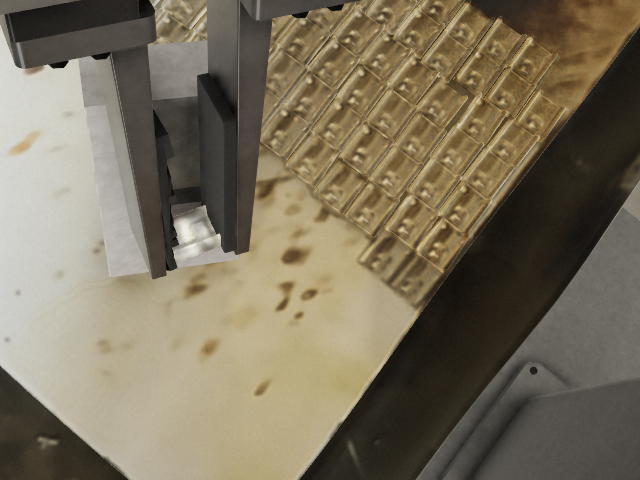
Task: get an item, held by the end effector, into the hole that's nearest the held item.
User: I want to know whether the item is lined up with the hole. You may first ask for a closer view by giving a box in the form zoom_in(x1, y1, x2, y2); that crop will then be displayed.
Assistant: zoom_in(130, 160, 260, 290)
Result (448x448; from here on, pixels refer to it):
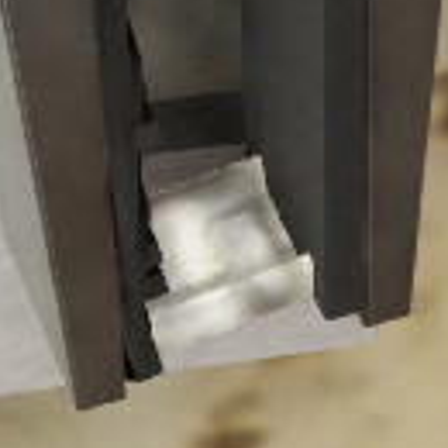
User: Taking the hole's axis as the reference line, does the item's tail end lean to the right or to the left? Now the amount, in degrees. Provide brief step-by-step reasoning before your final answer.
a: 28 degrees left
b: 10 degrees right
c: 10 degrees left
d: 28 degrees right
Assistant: Leading end at [178, 199]
10 mm back along its center line: [219, 286]
If it were straight, that would be at [197, 293]
The difference has a component of 23.4 px to the right
At about 12.92 px/mm, that's 23.4 / 12.92 = 1.8 mm
Its tail end leans asin(1.8 / 10) = 10° that way, so its leading end points to the left
So: b
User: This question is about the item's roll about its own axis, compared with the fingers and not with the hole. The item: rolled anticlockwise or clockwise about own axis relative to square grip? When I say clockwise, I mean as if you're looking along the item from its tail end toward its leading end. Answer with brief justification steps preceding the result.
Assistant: Across its leading end, its midline runs from [84, 234] to [270, 164]
Square in the fingers, that would run from [82, 225] to [271, 173]
So it's rolled about 8° anticlockwise
So: Anticlockwise
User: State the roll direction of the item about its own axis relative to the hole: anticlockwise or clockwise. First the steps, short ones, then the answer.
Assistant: Across its leading end, its midline runs from [84, 234] to [270, 164]
Matched to the hole, that would run from [82, 224] to [271, 174]
So it's rolled about 9° anticlockwise
So: Anticlockwise
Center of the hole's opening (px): [162, 126]
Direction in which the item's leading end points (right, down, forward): [-0.41, -0.70, 0.58]
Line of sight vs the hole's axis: 47 degrees
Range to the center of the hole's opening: 25.9 cm
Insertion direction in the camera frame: [-0.24, -0.75, 0.61]
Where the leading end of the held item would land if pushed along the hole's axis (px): [163, 127]
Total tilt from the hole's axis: 10 degrees
